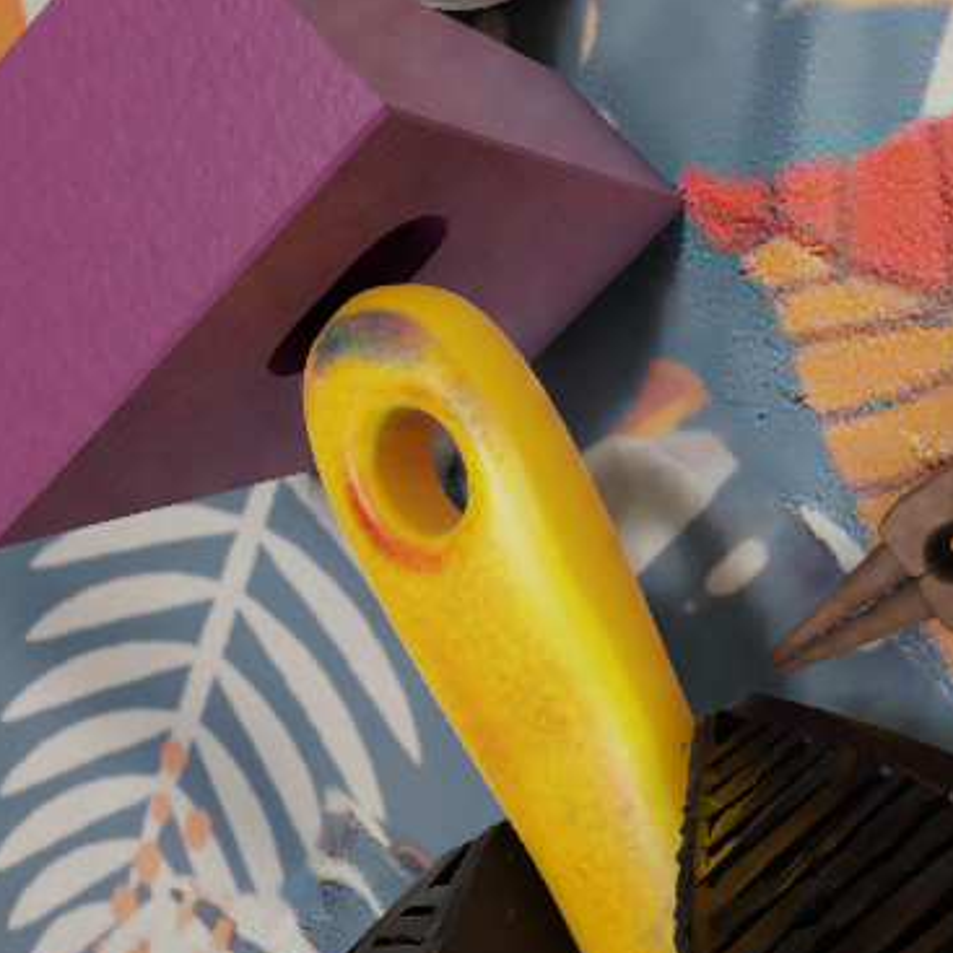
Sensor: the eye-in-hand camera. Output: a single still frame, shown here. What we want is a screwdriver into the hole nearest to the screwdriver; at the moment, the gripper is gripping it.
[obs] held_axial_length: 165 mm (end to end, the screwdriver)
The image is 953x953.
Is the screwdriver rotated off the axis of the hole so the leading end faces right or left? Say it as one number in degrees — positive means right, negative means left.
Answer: 15
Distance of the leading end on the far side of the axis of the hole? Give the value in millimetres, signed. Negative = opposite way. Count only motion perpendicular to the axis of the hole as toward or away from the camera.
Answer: -10
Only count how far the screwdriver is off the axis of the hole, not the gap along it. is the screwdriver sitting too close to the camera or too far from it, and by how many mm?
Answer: too close to the camera, 10 mm
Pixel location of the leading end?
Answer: (361, 293)
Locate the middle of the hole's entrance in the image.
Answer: (360, 296)
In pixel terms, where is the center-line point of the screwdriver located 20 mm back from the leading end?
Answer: (470, 510)
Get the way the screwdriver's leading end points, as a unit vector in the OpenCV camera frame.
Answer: [-0.46, -0.85, 0.26]
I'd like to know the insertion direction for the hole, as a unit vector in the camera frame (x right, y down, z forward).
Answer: [-0.67, -0.71, 0.23]
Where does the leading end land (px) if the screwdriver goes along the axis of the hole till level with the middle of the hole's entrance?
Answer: (339, 268)
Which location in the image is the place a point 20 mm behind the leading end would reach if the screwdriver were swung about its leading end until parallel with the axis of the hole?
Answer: (523, 473)
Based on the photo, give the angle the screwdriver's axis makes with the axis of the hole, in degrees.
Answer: 15
